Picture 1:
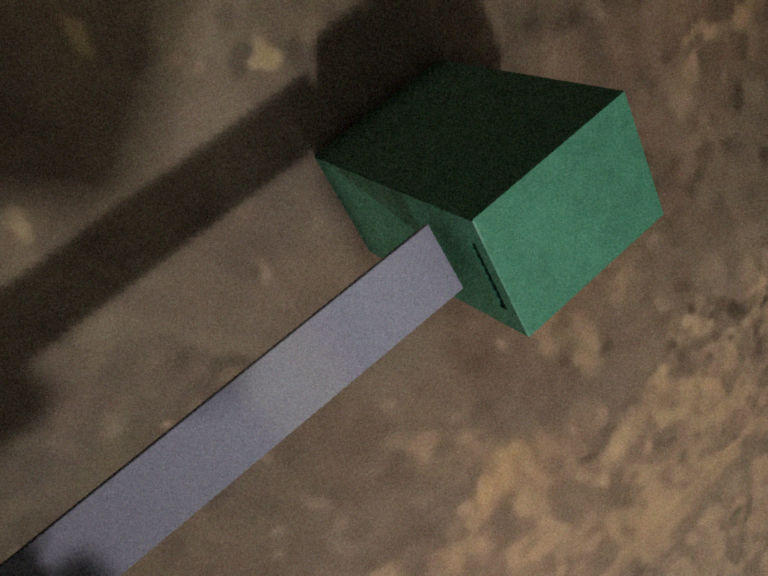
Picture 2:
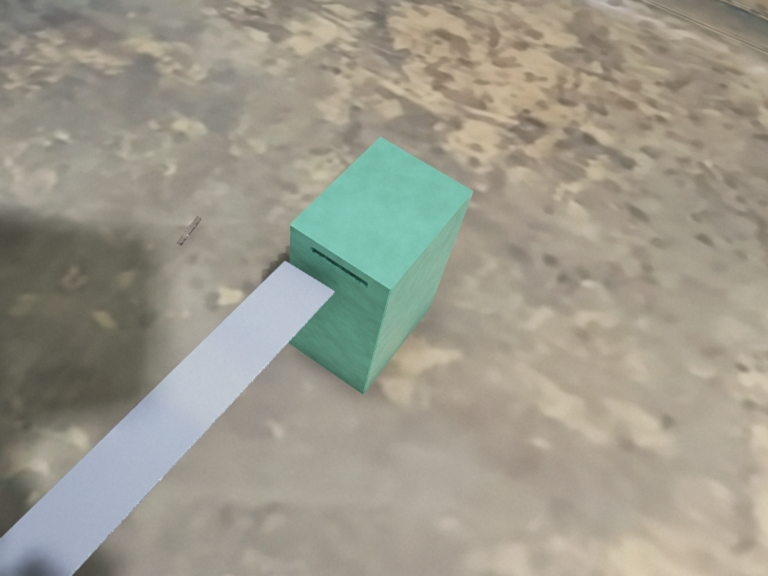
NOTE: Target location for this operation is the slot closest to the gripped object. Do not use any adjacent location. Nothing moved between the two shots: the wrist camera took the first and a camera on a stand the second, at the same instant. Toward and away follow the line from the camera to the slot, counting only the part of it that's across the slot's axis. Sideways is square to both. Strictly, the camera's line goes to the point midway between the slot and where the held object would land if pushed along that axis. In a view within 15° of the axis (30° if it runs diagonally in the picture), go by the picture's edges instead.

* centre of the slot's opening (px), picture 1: (487, 276)
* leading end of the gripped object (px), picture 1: (445, 256)
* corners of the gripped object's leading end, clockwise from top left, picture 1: (426, 223), (428, 224), (463, 287), (460, 286)
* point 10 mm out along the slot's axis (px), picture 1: (457, 302)
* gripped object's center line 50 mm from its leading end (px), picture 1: (279, 391)
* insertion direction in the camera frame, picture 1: [0.74, -0.63, 0.24]
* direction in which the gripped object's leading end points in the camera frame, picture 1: [0.75, -0.61, 0.25]
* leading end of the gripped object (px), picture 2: (309, 276)
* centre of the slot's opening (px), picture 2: (338, 266)
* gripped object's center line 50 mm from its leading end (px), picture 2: (195, 393)
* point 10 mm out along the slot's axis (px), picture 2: (318, 288)
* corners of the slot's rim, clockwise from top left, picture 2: (310, 245), (368, 283), (366, 288), (309, 251)
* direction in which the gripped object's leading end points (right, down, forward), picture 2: [0.57, -0.65, 0.50]
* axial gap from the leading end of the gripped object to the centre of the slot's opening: 4.4 mm
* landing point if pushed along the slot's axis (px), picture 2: (318, 267)
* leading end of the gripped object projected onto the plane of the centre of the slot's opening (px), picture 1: (458, 244)
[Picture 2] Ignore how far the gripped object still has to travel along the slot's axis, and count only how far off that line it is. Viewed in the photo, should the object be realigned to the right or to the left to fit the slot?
Right
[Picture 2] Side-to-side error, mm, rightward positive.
-4.5 mm
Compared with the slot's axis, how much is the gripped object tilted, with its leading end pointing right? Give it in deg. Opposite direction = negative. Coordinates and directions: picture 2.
1
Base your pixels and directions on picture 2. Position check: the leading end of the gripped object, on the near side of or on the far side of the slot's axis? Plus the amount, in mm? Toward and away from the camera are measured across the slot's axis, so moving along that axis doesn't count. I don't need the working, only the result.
far side, 9.1 mm
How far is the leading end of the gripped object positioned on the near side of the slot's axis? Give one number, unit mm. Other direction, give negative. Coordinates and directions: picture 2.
-9.1
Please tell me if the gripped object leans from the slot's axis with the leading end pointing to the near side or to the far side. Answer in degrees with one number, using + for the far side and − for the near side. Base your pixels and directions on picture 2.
-1
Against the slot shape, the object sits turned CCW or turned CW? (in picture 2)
CCW
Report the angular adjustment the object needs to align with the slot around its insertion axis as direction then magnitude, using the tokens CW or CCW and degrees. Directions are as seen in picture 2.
CW 5
